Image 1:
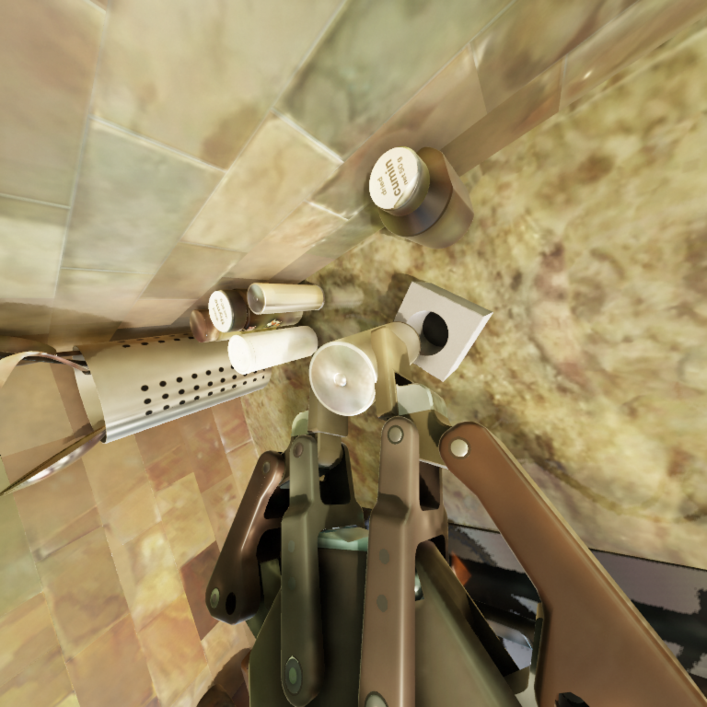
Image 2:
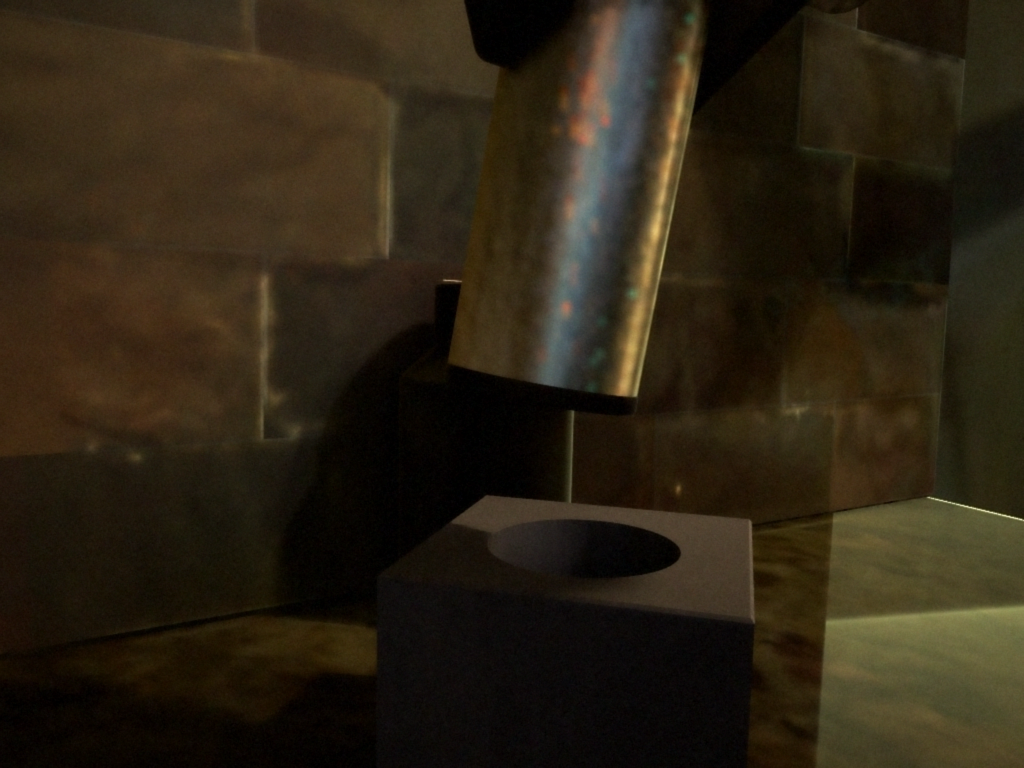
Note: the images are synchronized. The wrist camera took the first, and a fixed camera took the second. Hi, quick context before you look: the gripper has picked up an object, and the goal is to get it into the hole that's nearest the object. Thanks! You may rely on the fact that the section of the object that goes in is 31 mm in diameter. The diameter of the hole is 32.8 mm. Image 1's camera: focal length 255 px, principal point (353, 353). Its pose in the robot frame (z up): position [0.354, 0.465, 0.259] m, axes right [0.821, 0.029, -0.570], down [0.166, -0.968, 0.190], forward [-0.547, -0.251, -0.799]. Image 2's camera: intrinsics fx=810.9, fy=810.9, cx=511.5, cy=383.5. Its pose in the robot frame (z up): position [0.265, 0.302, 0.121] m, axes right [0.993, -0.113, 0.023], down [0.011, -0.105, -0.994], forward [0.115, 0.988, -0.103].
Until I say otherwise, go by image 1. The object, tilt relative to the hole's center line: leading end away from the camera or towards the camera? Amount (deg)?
away, 8°
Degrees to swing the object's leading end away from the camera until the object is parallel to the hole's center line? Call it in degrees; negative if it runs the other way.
-8
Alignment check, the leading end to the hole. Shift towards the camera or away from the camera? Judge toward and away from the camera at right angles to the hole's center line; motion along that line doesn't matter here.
towards
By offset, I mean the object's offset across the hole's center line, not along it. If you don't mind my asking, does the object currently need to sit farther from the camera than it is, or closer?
closer
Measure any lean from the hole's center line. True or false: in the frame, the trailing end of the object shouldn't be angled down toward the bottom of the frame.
True
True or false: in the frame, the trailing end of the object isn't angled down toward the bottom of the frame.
False
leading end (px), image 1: (397, 344)
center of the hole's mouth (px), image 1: (425, 333)
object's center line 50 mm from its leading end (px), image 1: (368, 361)
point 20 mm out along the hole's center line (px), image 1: (414, 337)
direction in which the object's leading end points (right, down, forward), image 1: [0.44, -0.20, 0.88]
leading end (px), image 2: (539, 396)
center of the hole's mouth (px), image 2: (583, 545)
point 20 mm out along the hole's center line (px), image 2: (586, 429)
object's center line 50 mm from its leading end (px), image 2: (595, 81)
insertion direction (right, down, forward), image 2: [-0.02, 0.99, 0.10]
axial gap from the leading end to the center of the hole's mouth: 26.1 mm
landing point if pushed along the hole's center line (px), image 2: (534, 555)
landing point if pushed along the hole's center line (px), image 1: (412, 339)
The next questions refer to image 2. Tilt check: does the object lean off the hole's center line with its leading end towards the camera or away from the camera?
towards
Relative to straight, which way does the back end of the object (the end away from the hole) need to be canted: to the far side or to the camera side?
Camera side
